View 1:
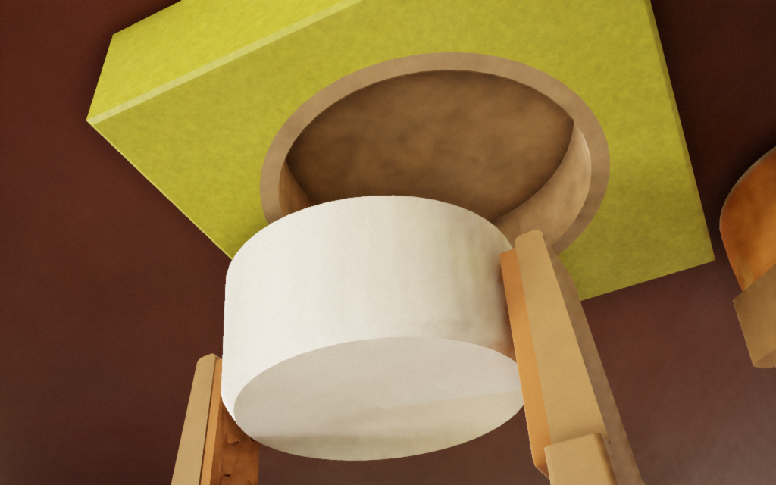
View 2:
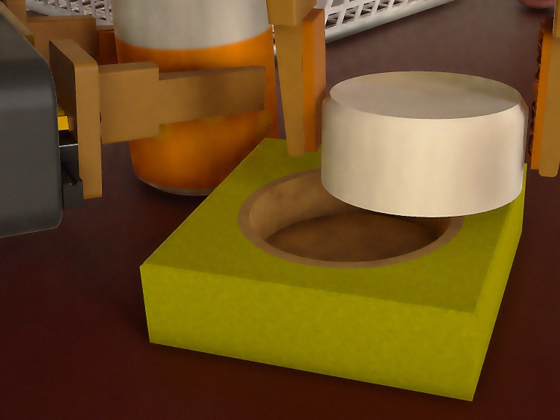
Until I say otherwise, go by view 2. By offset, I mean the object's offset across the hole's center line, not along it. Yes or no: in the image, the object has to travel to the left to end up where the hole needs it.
Yes

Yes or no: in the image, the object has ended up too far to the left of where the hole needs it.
No

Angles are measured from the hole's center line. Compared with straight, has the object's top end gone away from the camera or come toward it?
Away

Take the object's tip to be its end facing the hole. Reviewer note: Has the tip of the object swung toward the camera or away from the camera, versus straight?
The tip has swung 5° toward the camera.

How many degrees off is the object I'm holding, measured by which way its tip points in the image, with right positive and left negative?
-2°

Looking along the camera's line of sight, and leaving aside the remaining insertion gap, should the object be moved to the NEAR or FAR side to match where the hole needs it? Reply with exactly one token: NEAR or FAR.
NEAR
